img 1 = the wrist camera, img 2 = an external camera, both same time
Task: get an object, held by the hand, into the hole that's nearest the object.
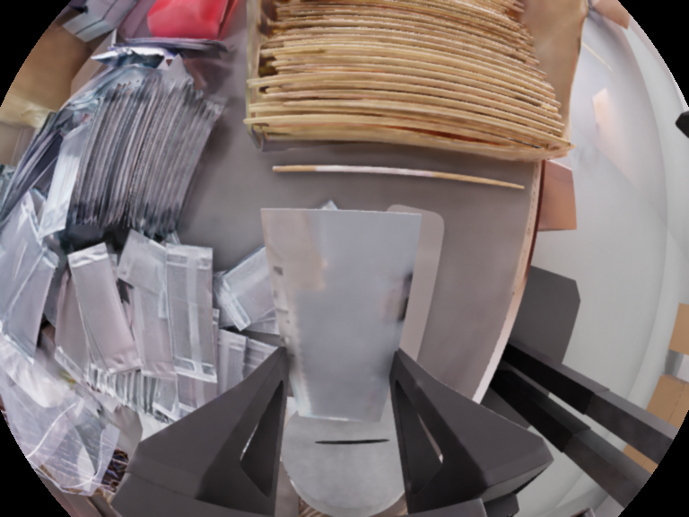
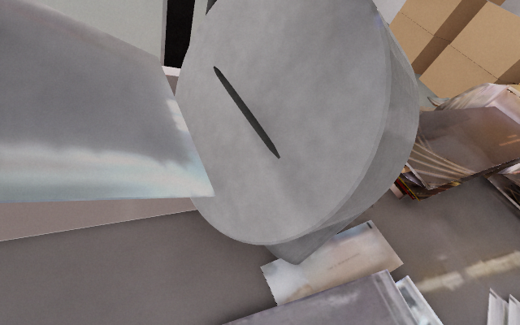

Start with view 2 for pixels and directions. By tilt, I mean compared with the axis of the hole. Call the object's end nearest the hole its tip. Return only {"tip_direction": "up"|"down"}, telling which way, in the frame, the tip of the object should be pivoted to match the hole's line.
{"tip_direction": "up"}

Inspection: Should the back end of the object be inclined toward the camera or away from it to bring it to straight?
The back end should be inclined 4° away from the camera.

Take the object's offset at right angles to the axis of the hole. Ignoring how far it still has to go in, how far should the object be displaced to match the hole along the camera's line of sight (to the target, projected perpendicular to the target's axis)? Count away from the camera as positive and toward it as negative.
+5.9 mm

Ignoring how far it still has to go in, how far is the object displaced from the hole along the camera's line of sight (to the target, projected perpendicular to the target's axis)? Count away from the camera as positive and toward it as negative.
-5.9 mm

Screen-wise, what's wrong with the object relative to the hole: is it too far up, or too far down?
It's too far down on the screen.

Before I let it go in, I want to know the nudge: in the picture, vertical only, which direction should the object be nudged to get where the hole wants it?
Up

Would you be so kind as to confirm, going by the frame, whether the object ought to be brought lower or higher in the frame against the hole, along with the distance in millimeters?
Higher, 6.7 mm
